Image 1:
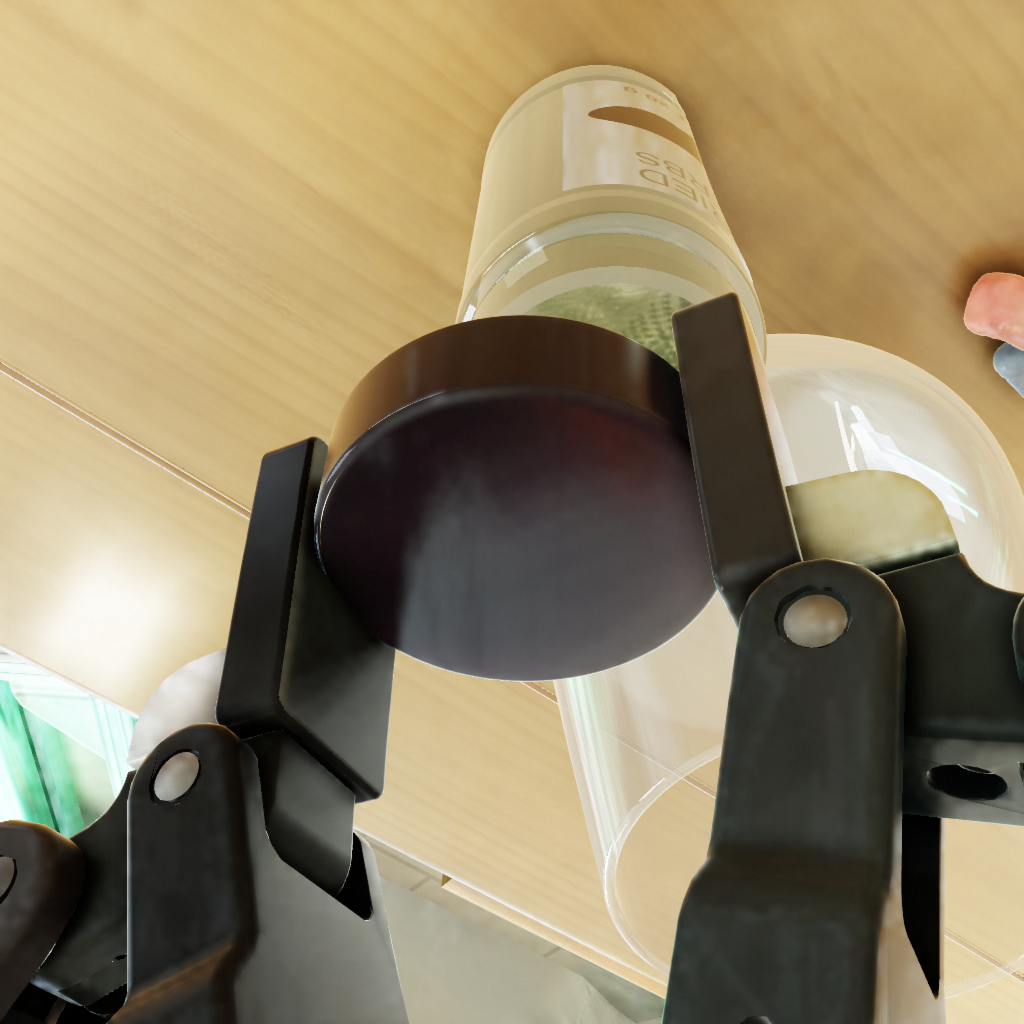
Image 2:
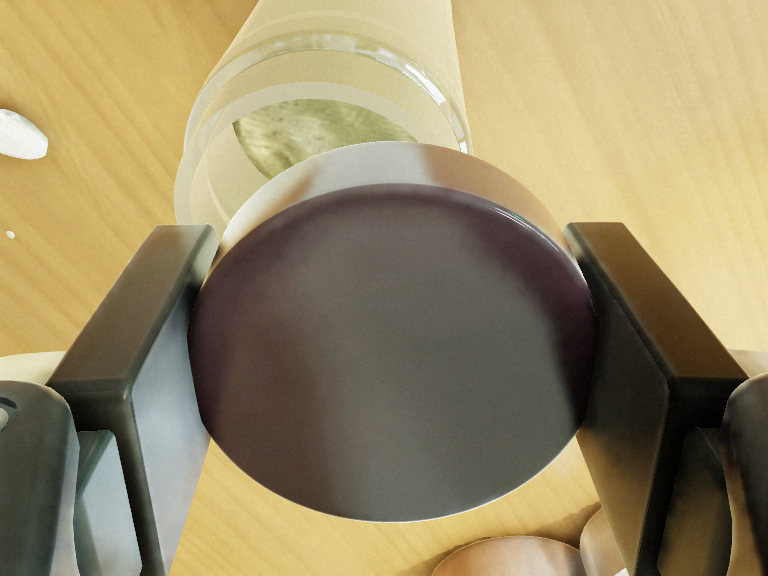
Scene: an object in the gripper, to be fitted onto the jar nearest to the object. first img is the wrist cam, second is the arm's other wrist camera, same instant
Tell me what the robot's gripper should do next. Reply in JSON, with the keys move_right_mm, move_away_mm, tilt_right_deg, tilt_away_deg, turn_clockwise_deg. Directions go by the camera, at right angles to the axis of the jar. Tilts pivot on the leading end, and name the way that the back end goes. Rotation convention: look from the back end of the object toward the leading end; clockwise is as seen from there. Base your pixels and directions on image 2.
{"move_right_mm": -9.9, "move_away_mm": -3.0, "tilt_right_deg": -1, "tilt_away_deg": 7, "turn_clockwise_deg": 0}
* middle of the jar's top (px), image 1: [611, 413]
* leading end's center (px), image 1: [524, 479]
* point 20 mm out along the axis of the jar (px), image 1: [618, 507]
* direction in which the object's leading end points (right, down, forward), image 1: [0.02, -0.69, 0.73]
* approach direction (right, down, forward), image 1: [0.04, -0.59, 0.81]
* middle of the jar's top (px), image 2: [321, 221]
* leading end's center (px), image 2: [392, 317]
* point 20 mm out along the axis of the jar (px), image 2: [304, 319]
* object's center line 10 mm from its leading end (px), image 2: [394, 368]
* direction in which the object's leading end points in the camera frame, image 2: [-0.01, -0.51, 0.86]
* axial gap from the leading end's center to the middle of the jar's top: 15 mm
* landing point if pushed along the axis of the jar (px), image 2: [393, 246]
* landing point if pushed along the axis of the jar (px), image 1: [527, 412]
